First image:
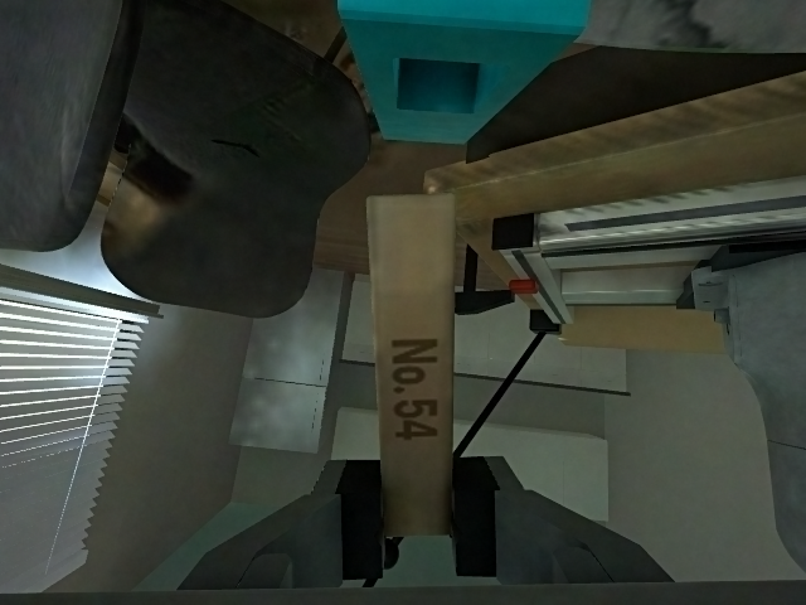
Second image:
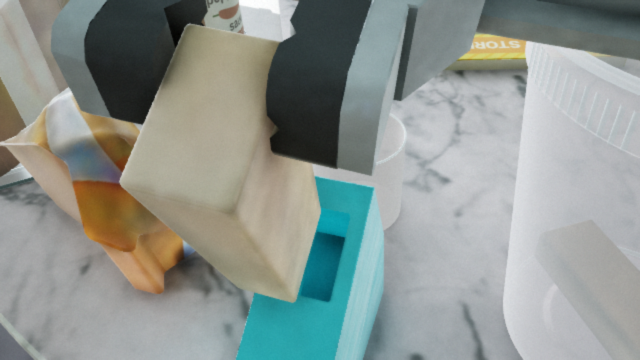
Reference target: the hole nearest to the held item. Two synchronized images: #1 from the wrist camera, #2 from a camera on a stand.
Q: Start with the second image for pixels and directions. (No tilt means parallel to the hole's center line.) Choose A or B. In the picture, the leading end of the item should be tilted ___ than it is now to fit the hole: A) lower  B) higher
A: B
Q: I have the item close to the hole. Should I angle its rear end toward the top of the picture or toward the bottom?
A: Bottom
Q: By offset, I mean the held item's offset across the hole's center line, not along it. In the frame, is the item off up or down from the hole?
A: down
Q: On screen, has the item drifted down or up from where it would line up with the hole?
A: Down
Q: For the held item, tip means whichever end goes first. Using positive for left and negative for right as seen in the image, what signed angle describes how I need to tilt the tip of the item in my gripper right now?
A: -6°
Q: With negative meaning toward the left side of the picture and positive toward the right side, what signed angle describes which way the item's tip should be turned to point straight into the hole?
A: +6°
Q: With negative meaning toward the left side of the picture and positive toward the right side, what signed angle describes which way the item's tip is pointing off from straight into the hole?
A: -6°
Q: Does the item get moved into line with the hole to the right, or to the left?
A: right
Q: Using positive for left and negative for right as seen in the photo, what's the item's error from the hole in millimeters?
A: +5.4 mm
